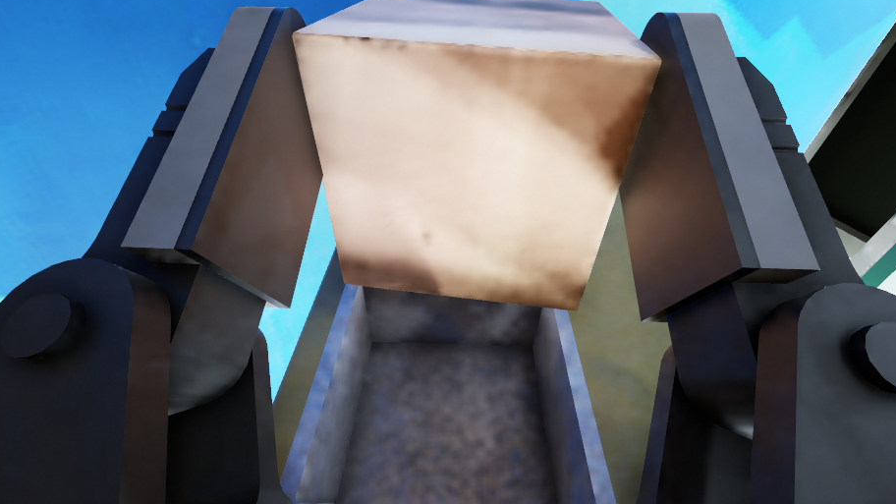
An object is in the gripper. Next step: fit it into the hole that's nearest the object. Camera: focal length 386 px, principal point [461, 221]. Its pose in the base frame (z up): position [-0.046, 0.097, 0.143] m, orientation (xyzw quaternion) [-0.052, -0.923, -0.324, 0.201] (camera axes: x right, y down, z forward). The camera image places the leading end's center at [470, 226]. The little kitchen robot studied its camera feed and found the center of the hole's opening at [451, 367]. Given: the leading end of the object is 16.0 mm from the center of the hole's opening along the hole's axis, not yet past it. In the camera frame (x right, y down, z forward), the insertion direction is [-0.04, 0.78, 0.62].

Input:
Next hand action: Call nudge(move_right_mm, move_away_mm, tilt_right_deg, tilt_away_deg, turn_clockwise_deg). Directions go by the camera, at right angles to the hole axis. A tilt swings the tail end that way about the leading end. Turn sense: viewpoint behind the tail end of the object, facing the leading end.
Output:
nudge(-2.7, -29.8, 0, -1, -6)
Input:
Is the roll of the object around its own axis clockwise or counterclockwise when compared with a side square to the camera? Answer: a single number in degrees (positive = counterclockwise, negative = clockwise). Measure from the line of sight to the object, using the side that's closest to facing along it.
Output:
-3.6
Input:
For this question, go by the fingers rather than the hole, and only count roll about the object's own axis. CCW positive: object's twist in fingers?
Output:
-4.4°
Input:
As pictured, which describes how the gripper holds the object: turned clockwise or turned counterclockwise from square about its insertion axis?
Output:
It's held turned clockwise from square.
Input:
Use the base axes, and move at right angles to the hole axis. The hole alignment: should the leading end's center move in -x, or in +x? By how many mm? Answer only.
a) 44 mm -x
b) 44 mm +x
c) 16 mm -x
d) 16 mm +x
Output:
d
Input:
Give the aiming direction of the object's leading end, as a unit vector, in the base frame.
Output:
[0.01, 1.00, 0.01]
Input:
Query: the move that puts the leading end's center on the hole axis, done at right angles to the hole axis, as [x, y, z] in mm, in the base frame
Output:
[15.5, 0.0, 25.6]
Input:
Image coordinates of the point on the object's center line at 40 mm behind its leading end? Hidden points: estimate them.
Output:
[480, 63]
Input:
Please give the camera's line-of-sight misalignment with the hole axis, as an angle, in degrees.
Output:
31.0 deg
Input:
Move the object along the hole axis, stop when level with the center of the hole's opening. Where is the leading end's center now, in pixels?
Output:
[467, 270]
